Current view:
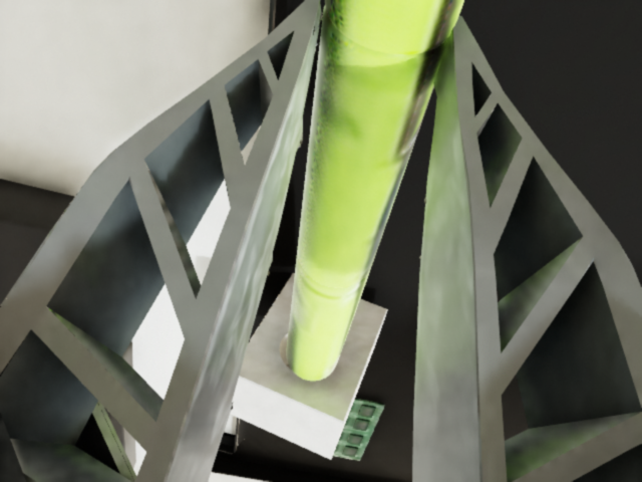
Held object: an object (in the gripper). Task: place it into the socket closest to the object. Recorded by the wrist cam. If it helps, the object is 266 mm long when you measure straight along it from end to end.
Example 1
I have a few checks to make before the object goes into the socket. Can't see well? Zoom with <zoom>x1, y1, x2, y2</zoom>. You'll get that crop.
<zoom>190, 190, 470, 470</zoom>
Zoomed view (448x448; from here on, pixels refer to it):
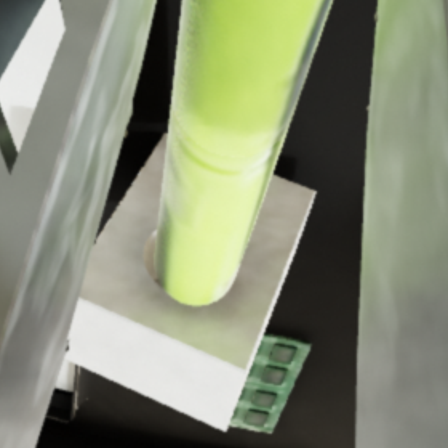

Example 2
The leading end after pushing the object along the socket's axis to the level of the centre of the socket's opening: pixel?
(192, 282)

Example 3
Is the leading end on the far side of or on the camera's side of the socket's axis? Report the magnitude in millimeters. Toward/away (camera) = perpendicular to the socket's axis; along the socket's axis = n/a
6.5 mm to the camera's side

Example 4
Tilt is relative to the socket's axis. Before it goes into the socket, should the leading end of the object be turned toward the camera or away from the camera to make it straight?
toward

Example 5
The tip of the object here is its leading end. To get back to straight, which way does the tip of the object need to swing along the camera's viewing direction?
Toward the camera

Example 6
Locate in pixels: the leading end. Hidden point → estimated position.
(195, 267)

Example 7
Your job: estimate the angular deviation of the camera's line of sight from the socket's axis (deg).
37

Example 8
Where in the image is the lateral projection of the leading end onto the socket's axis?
(191, 242)

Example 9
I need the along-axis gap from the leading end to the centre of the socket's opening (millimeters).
6.0

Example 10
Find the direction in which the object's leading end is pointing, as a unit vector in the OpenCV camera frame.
[-0.10, 0.55, 0.83]

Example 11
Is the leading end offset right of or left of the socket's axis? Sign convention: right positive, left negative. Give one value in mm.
+2.3

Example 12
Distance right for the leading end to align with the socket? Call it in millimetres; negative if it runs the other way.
-2.3
